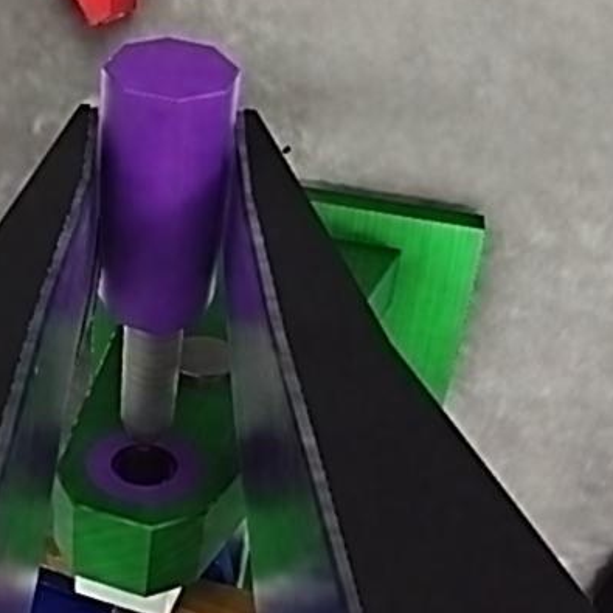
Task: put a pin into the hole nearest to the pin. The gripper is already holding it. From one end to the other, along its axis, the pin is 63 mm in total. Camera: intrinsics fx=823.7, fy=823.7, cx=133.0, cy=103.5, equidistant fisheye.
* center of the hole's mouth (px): [144, 465]
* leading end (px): [145, 430]
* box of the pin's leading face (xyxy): [124, 413, 167, 446]
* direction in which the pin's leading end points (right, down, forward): [-0.04, 0.86, 0.50]
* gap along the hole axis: 4.3 mm
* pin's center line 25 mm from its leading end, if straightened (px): [154, 289]
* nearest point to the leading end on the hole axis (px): [145, 443]
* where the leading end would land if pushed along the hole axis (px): [144, 451]
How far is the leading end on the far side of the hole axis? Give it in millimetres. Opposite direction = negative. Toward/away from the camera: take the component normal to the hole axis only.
3.6
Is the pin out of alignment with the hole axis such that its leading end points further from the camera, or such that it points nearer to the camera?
further
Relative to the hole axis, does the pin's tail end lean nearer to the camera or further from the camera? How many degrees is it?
16 deg nearer
